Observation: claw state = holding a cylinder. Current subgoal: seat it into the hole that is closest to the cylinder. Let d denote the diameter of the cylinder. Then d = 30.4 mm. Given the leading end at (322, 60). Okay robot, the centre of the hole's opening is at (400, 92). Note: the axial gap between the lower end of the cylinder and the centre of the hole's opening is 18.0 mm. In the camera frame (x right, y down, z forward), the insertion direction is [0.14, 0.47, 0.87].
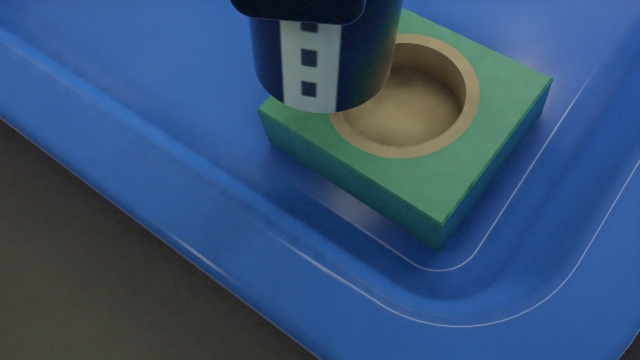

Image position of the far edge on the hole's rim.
(393, 43)
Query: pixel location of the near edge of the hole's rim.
(409, 146)
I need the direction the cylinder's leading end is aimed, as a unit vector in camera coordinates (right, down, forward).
[-0.02, 0.51, 0.86]
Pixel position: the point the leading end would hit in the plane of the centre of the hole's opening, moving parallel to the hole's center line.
(332, 107)
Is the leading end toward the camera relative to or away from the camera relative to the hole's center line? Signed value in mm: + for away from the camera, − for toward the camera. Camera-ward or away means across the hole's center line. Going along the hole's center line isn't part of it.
-2
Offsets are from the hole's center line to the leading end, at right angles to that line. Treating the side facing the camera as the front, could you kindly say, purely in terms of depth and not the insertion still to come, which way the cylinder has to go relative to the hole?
Toward the back
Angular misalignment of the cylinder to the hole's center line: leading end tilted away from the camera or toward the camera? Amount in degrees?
2° toward
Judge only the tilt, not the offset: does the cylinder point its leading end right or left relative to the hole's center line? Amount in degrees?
9° left
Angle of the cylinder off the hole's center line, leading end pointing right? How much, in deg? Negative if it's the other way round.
-9
